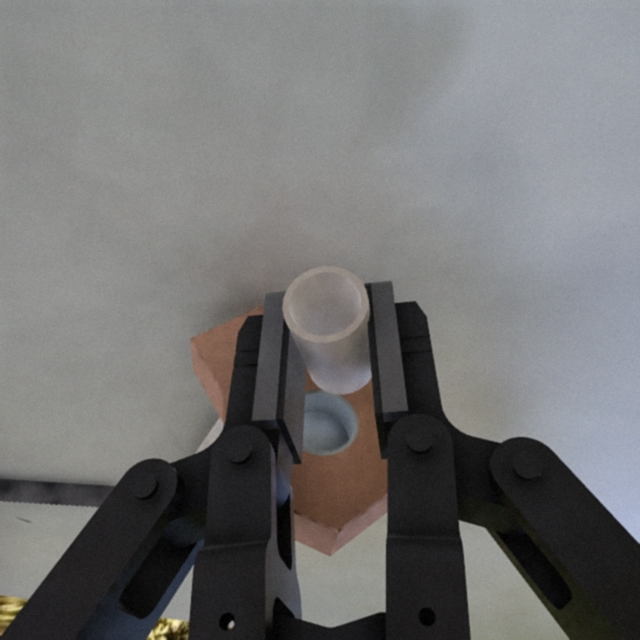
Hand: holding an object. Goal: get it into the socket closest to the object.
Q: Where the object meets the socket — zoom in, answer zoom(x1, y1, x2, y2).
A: zoom(190, 200, 480, 490)
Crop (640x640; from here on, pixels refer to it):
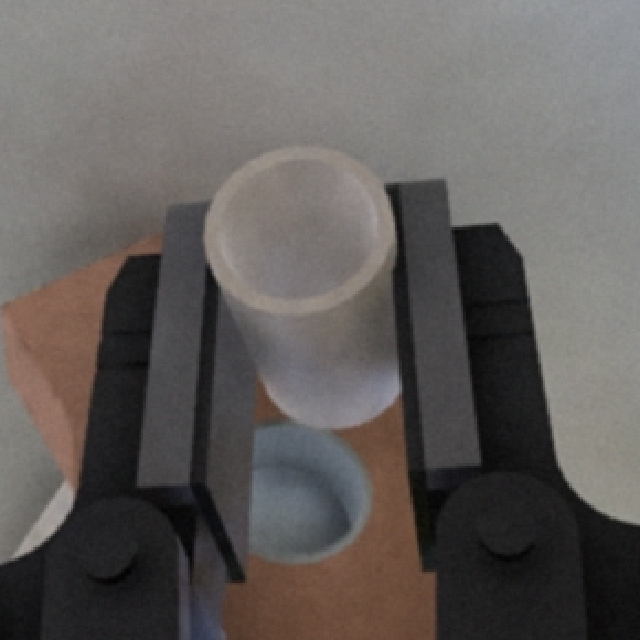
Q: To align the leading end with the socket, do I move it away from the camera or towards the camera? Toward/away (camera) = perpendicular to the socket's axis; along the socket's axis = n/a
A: towards
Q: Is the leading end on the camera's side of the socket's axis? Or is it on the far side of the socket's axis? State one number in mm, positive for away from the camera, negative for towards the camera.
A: 4
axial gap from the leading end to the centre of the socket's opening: 26 mm
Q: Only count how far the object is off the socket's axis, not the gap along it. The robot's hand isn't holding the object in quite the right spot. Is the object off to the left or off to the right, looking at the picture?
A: It's off to the right.
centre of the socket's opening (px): (289, 487)
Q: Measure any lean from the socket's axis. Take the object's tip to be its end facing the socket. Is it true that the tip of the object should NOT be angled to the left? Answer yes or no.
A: no
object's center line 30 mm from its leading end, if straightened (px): (373, 184)
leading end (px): (334, 356)
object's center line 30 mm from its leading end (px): (303, 245)
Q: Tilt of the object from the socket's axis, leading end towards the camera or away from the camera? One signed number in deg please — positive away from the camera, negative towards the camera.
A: 18.0
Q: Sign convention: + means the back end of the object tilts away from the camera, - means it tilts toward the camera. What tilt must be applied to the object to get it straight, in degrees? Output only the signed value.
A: +18.0
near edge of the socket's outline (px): (275, 553)
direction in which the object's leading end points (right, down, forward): [0.14, 0.45, 0.88]
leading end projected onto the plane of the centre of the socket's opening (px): (309, 467)
